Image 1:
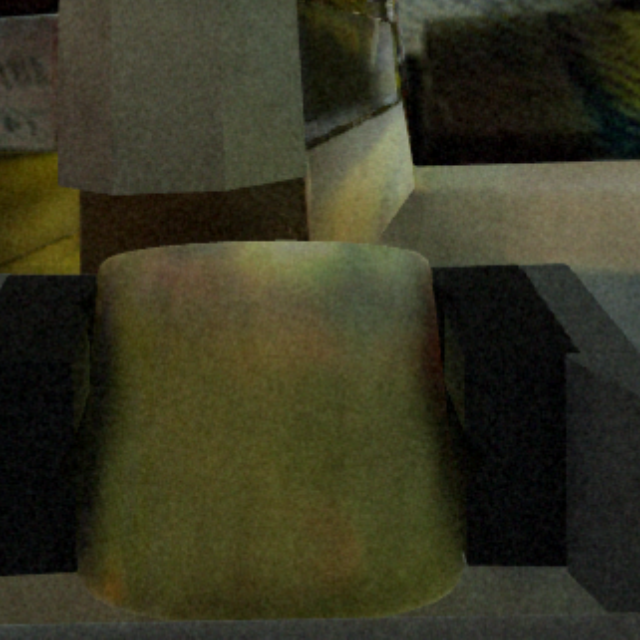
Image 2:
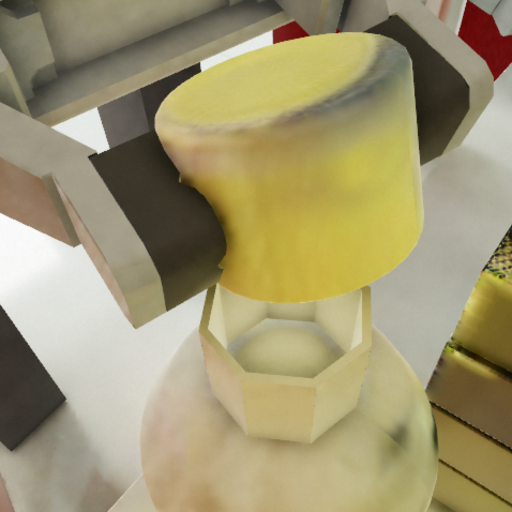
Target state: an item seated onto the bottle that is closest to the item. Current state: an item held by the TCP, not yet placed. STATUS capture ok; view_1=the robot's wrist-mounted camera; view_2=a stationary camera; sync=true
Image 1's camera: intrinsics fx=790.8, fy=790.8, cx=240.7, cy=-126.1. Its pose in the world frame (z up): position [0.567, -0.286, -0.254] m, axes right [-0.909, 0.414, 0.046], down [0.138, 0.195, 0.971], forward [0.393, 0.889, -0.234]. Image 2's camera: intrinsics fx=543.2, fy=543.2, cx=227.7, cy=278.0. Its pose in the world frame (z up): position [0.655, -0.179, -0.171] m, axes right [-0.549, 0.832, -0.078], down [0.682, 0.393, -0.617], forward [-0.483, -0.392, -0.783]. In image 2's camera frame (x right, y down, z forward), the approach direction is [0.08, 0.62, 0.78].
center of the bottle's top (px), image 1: (188, 174)
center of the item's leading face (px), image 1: (263, 259)
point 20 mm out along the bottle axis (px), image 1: (194, 374)
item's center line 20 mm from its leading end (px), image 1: (268, 504)
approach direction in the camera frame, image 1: [-0.05, -0.97, 0.23]
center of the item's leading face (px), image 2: (309, 234)
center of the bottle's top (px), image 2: (285, 308)
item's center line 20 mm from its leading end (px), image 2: (282, 113)
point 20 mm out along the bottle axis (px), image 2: (286, 219)
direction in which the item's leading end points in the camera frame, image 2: [0.26, 0.77, 0.58]
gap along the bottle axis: 0.008 m
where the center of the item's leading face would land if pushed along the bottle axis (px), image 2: (307, 267)
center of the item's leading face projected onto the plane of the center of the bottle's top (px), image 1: (259, 176)
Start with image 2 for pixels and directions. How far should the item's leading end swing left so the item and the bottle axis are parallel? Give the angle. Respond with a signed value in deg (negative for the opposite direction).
12.4
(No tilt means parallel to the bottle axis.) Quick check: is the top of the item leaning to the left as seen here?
Yes.
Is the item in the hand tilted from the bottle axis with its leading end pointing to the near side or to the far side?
near side
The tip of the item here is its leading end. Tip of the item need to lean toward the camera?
No
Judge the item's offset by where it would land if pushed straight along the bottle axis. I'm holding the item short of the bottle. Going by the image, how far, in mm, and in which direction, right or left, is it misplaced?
3 mm, right
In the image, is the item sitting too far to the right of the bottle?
Yes
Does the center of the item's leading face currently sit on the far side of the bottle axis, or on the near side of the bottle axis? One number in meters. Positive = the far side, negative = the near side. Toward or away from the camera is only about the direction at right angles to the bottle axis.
0.008
